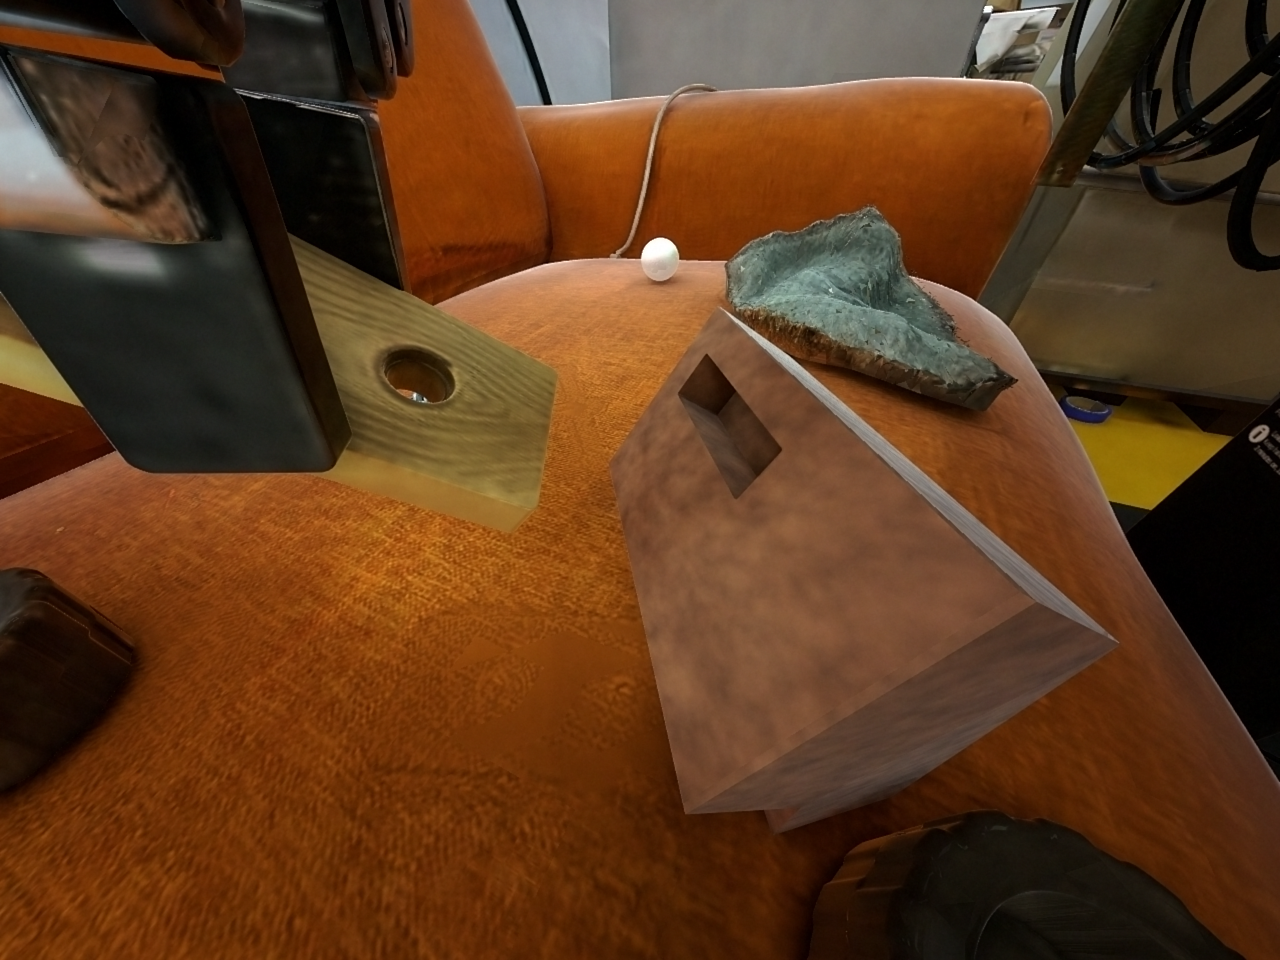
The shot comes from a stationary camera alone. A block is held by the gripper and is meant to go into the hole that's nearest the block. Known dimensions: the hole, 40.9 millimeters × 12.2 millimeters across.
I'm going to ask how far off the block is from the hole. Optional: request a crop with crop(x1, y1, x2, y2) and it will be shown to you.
crop(180, 80, 930, 830)
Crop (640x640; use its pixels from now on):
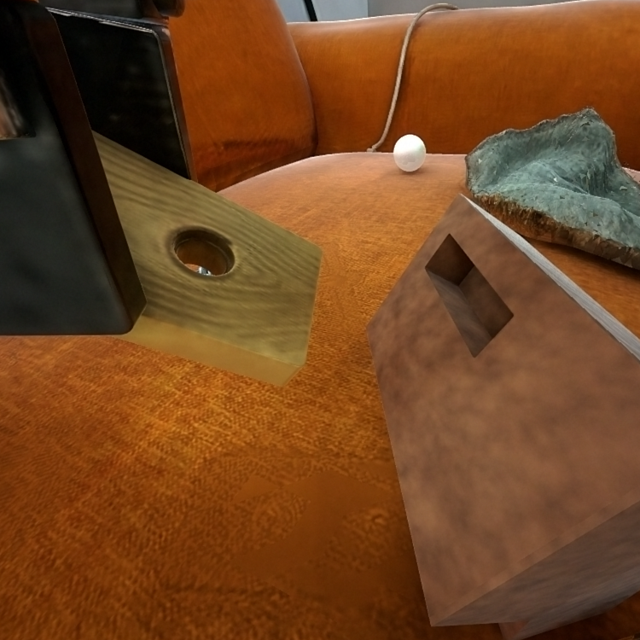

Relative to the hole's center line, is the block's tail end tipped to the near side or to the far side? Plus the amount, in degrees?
1° to the near side

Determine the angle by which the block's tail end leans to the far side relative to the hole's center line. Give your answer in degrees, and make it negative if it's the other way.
-1

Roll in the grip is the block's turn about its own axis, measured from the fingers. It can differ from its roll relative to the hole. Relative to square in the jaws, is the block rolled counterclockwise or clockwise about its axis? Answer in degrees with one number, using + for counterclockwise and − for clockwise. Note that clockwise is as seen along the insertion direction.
-18

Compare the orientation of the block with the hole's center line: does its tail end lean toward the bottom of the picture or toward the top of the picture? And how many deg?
1° up

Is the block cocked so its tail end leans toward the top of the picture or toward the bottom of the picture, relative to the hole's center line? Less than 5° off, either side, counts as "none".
none

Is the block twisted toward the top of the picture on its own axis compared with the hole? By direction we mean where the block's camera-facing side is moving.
no

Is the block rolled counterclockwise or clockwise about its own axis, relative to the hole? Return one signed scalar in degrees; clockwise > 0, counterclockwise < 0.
17

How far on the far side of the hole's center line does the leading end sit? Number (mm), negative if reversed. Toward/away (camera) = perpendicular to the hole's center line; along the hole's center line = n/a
15

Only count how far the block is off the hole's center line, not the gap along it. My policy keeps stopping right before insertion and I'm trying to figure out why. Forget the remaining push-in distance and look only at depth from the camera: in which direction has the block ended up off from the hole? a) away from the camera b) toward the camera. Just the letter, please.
a

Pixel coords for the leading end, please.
[306, 311]

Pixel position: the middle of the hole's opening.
[459, 286]

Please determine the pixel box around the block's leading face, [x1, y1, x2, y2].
[285, 248, 323, 388]

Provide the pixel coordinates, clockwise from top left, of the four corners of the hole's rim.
[449, 232], [514, 315], [474, 359], [424, 267]

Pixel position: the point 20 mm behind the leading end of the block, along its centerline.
[224, 277]

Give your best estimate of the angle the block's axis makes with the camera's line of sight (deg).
76

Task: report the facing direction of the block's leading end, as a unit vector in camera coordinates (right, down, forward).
[0.81, 0.34, 0.48]

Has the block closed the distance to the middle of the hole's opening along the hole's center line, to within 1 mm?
no

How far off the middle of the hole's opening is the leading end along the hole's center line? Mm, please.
28 mm

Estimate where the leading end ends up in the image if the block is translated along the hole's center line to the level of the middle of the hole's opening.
[397, 347]

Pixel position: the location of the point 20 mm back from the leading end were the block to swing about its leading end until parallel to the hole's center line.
[223, 279]
